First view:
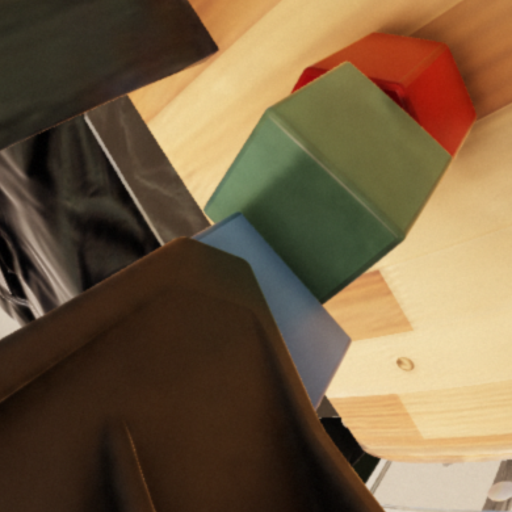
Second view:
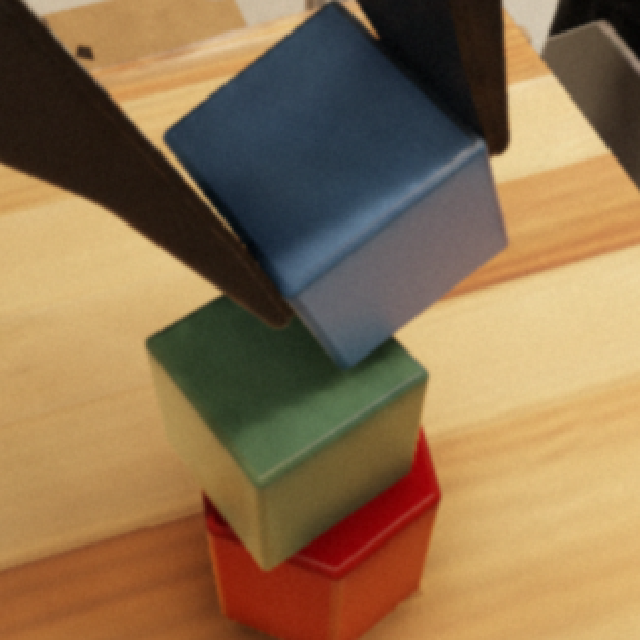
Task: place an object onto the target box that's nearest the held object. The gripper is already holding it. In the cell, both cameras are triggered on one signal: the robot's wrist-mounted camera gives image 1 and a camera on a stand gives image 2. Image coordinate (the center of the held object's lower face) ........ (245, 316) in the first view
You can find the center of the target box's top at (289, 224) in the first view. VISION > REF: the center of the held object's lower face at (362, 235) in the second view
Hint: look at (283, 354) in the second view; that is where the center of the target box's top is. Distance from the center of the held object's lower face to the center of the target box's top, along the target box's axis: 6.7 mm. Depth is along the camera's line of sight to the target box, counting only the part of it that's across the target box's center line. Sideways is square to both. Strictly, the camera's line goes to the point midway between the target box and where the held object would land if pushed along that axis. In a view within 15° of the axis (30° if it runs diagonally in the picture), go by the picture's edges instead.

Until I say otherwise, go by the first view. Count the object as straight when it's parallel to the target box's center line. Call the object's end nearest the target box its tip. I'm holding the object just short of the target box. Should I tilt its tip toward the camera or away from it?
Toward the camera.

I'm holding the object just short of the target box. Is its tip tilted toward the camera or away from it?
Away from the camera.

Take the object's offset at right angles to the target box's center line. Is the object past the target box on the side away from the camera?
Yes

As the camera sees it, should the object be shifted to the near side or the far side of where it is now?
the near side

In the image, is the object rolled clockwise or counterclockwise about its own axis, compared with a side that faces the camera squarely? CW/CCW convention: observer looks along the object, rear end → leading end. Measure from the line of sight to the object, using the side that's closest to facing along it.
Clockwise

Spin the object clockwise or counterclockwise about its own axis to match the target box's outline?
Counterclockwise

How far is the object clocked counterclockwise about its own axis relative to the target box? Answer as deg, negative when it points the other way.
-4
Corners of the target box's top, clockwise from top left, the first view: (265, 105), (407, 240), (306, 319), (198, 211)
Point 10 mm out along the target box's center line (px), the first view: (254, 257)
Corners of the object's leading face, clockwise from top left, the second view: (228, 226), (379, 107), (514, 245), (344, 375)
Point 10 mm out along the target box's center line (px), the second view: (282, 313)
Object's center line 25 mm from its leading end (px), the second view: (316, 147)
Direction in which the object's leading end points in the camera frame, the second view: [0.34, 0.39, 0.85]
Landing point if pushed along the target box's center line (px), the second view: (360, 263)
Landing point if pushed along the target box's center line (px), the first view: (265, 296)

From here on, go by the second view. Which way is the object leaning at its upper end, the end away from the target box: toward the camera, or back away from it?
Toward the camera

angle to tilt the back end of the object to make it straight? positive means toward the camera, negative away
-14°
